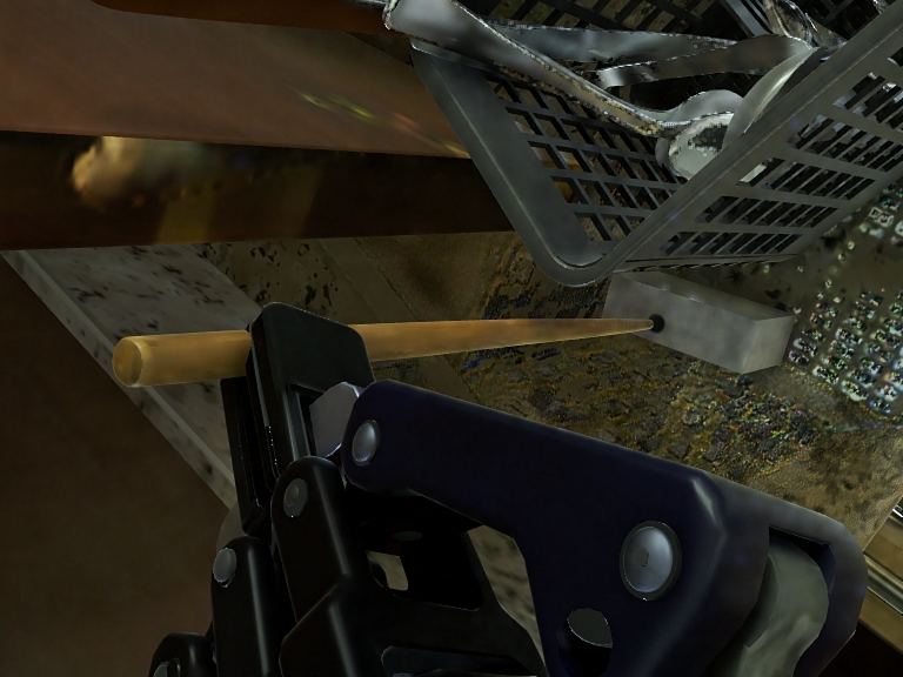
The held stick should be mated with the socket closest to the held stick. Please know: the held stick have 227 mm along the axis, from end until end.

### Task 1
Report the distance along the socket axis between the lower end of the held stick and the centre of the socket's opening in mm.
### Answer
1.2 mm

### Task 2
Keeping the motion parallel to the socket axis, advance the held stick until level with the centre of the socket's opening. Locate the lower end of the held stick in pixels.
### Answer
(651, 323)

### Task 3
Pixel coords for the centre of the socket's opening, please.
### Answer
(656, 323)

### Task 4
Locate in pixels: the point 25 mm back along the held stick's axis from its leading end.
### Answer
(623, 326)

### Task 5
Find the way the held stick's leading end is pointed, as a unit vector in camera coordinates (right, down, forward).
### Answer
[0.53, -0.04, 0.84]

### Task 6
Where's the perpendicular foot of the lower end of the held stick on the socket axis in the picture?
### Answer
(654, 323)

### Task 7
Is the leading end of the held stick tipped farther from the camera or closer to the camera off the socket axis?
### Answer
farther

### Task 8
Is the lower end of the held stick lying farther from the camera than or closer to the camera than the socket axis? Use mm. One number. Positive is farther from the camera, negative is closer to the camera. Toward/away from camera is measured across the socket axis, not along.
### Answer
2.1

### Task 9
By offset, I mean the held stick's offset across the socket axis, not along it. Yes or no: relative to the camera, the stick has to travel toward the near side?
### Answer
Yes

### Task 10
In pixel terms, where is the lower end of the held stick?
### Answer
(649, 324)

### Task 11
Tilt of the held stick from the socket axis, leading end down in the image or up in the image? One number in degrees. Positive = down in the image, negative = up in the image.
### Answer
1

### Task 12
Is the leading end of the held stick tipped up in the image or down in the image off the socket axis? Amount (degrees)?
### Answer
1° down

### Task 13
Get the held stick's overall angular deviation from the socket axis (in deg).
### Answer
6
